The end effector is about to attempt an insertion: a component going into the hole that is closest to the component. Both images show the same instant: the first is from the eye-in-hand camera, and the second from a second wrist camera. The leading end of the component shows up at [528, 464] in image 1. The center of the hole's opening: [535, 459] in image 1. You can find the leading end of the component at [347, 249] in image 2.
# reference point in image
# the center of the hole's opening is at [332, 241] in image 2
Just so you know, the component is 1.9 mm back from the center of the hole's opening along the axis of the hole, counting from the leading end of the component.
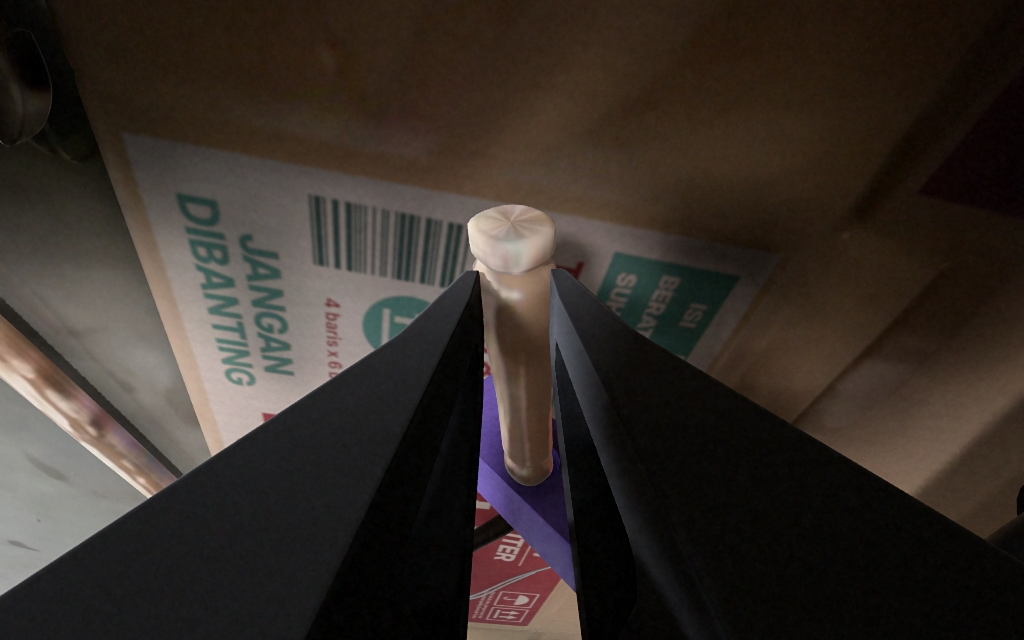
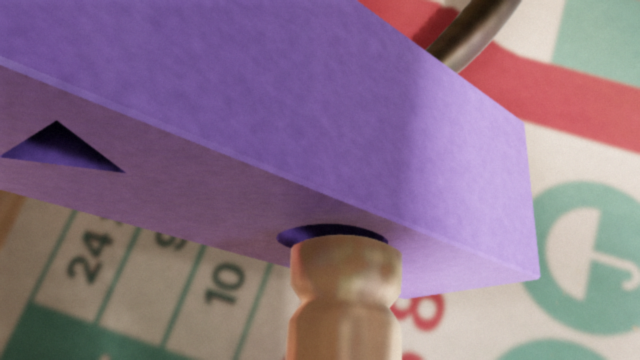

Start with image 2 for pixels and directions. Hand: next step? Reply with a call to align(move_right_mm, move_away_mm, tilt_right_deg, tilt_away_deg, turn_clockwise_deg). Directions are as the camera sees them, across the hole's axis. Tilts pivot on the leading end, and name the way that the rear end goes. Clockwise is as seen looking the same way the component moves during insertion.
align(-2.0, 2.7, 1, 0, 0)
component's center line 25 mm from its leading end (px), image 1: [524, 412]
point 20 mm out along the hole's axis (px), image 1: [531, 419]
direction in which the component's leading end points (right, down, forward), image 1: [0.07, 0.76, 0.64]
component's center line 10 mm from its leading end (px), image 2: [345, 325]
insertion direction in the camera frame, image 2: [0.02, -0.93, 0.37]
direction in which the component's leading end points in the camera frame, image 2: [0.04, -0.93, 0.37]
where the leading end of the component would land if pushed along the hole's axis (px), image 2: [347, 235]
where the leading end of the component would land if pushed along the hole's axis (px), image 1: [529, 467]
